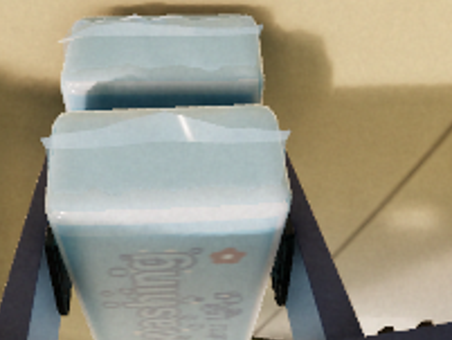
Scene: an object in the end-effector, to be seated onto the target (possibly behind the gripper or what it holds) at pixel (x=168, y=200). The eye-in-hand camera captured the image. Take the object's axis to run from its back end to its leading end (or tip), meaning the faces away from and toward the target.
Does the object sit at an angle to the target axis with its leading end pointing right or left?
left

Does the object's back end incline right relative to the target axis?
yes

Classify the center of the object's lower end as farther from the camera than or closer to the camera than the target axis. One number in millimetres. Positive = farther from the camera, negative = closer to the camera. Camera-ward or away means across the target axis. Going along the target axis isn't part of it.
-3.1

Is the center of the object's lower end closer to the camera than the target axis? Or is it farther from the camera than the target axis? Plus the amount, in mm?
closer, 3.1 mm

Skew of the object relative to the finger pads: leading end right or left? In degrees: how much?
0°

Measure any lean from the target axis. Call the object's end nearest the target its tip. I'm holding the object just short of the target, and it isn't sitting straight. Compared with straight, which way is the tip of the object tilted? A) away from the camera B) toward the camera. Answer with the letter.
B

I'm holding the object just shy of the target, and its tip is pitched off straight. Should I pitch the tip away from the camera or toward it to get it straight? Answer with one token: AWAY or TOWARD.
AWAY

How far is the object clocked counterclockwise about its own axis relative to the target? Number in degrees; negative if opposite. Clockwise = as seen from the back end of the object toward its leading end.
-2

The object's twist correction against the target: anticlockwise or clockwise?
The twist correction is anticlockwise.

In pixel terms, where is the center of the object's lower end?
x=167, y=210

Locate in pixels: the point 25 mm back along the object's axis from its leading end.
x=171, y=291

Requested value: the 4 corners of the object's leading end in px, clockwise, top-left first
x=57, y=106, x=270, y=99, x=239, y=274, x=100, y=280

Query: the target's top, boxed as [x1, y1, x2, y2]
[61, 84, 259, 275]

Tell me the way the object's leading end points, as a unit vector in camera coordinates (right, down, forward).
[-0.07, -0.72, 0.69]

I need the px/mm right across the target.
3.4

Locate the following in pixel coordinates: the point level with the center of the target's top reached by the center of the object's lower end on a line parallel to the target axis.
x=168, y=194

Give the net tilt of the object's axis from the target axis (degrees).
6°
